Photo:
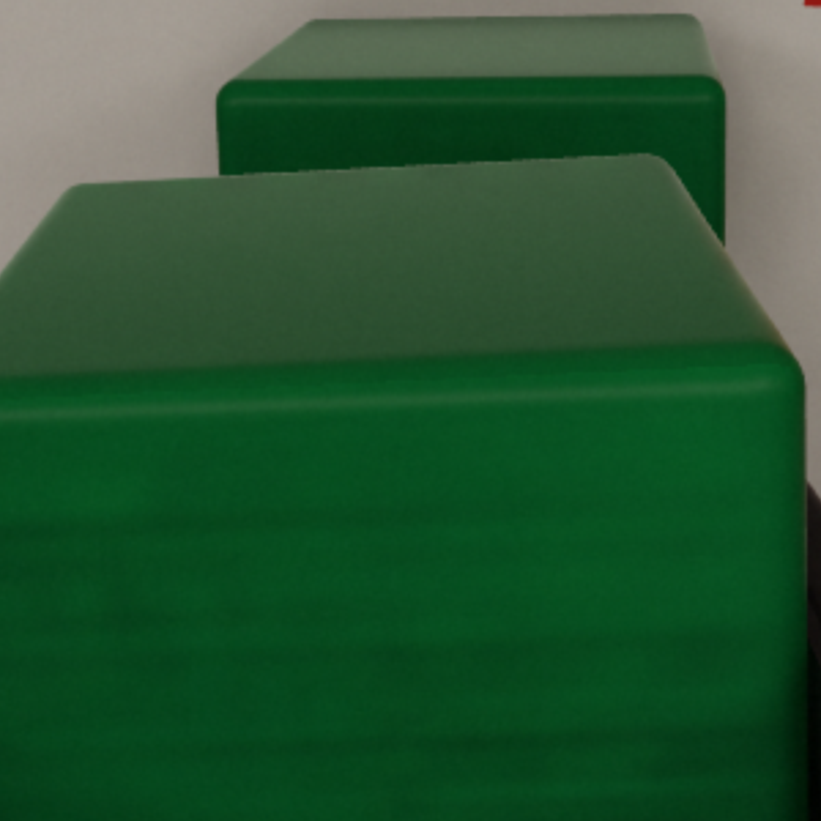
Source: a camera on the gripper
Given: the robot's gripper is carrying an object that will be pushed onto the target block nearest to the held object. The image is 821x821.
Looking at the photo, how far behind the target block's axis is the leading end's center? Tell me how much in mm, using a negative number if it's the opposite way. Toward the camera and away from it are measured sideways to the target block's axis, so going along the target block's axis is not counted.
+3.5
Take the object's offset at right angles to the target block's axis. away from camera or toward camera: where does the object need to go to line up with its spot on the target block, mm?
toward camera, 3.5 mm
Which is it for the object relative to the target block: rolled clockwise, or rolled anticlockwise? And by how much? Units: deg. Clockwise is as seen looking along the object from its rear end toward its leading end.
1° anticlockwise
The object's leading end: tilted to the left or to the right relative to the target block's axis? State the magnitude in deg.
8° left
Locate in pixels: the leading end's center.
(379, 448)
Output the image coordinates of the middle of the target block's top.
(466, 331)
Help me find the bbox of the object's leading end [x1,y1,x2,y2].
[61, 149, 680, 722]
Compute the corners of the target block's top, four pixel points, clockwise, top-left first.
(211, 88), (722, 84), (718, 573), (236, 553)
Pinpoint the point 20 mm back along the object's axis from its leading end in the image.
(376, 553)
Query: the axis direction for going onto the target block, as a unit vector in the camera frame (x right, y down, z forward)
[0.17, -0.21, 0.96]
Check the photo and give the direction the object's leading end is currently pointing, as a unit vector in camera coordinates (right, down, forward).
[0.04, -0.21, 0.98]
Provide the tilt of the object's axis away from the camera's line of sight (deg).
22
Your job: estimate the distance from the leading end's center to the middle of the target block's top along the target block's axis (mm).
26.0
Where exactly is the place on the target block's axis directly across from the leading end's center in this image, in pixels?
(435, 427)
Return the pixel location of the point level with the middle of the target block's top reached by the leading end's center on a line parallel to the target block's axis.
(418, 350)
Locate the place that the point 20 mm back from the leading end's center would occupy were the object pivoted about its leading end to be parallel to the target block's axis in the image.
(339, 550)
